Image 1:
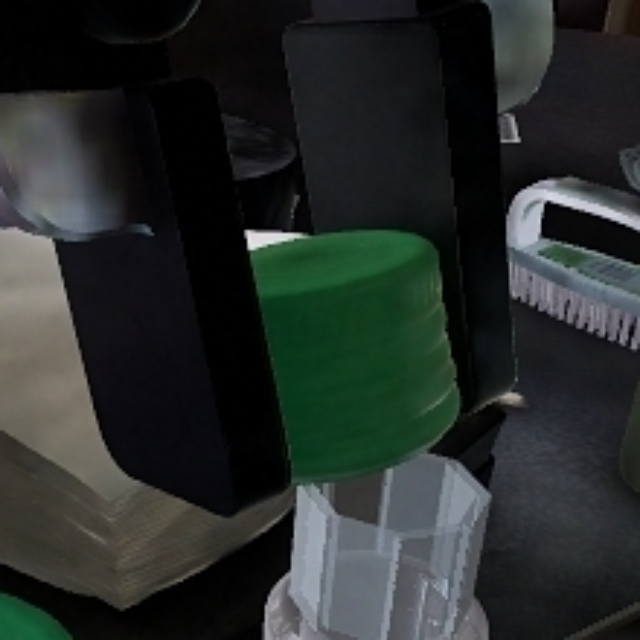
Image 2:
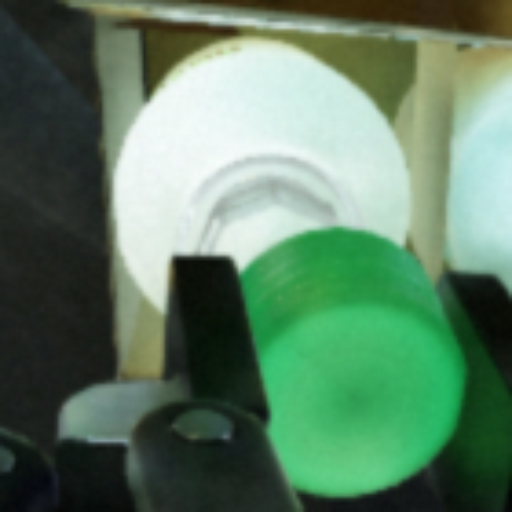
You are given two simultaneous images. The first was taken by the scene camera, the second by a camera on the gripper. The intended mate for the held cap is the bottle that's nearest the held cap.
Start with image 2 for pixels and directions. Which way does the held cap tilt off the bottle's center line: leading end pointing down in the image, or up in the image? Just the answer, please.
Up

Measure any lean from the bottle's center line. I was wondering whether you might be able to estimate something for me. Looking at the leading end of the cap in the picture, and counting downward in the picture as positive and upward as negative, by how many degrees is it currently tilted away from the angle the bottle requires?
-15°

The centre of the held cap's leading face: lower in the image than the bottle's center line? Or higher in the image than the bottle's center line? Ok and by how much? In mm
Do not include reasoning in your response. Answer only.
Lower, 4 mm

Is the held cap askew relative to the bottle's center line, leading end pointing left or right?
Left

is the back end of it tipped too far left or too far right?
right
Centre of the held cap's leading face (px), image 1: [336, 438]
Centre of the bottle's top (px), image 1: [394, 488]
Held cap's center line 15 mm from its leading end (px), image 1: [310, 291]
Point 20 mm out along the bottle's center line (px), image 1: [419, 306]
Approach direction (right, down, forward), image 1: [-0.10, 0.82, 0.56]
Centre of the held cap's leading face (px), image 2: [327, 322]
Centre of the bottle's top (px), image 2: [277, 279]
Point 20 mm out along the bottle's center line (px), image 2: [283, 314]
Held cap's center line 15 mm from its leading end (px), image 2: [348, 388]
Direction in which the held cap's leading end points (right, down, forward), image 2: [-0.01, -0.44, 0.90]
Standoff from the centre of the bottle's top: 6 mm
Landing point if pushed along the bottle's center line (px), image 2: [323, 312]
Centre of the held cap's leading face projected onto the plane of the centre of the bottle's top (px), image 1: [331, 489]

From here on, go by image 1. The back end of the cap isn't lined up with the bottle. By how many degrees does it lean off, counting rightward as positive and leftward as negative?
-15°

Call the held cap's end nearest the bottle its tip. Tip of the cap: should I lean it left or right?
Left.
